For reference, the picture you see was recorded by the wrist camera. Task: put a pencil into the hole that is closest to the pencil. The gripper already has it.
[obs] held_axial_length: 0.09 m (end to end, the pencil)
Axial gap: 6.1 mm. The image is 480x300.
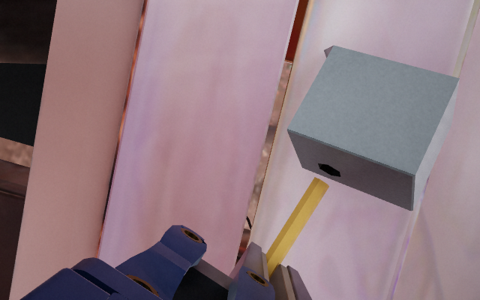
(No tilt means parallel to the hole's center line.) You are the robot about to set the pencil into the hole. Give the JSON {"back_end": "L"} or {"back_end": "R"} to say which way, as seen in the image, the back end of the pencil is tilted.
{"back_end": "L"}
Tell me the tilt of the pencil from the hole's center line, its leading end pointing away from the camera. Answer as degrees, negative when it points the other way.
-11
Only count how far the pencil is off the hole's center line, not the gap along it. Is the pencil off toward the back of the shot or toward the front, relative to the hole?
Toward the front
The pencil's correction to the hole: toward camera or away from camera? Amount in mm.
Away from camera, 2.7 mm.
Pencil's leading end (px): [322, 181]
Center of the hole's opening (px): [329, 170]
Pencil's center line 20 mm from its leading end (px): [292, 228]
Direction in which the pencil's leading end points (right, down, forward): [0.54, -0.84, 0.08]
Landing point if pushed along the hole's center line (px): [329, 167]
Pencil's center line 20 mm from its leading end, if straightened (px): [297, 229]
